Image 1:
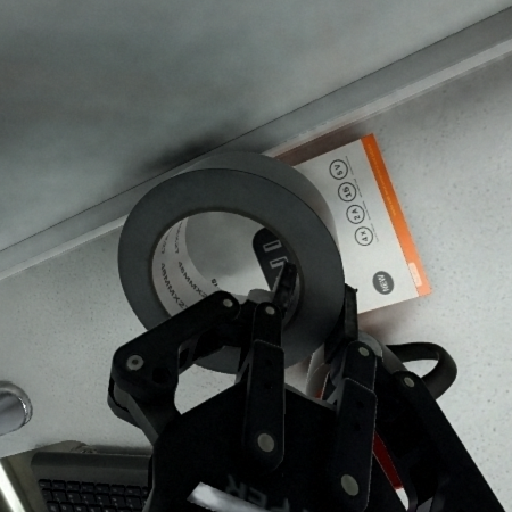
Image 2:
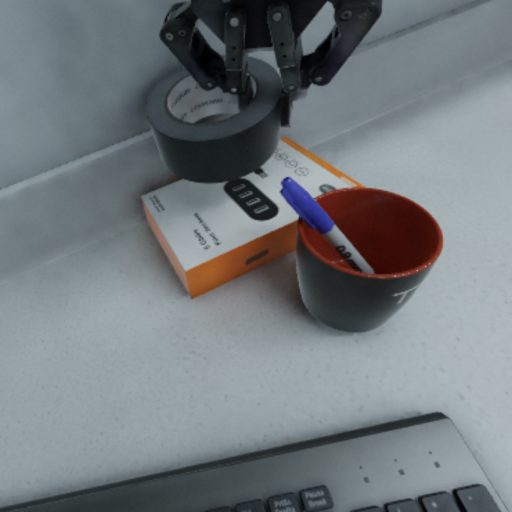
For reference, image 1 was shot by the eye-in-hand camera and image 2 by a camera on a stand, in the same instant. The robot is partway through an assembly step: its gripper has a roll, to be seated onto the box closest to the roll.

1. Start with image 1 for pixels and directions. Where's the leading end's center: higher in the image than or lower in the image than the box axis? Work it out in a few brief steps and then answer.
Leading end at [241, 243], box at [276, 257]
Gap along the axis ≈ 53.7 mm
Pushed straight on, it lands at [251, 229]
Its miss has a component of 27.5 px up in the image
Scale that way ≈ 1.24 px/mm
Offset = 27.5 / 1.24 = 22.2 mm
So: Higher

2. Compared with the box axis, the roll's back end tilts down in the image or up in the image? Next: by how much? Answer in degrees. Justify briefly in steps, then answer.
Leading end at [241, 243]
50 mm back along its center line: [222, 282]
If it were straight, that would be at [226, 265]
The difference has a component of 18.4 px down in the image
At about 1.92 px/mm, that's 18.4 / 1.92 = 9.6 mm
Its back end leans asin(9.6 / 50) = 11° that way, so its leading end points up in the image
So: 11° down
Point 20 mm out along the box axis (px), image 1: [275, 264]
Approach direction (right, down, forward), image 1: [0.21, -0.16, 0.96]
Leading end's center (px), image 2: [217, 138]
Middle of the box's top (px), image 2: [243, 192]
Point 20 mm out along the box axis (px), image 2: [243, 176]
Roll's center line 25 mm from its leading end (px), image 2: [214, 117]
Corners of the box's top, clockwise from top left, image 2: [139, 196], [286, 136], [367, 188], [184, 271]
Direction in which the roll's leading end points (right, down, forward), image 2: [0.23, 0.54, 0.81]
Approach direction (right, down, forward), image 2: [0.19, 0.69, 0.70]
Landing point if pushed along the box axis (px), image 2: [222, 182]

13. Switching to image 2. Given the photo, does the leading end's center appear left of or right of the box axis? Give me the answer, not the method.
Left
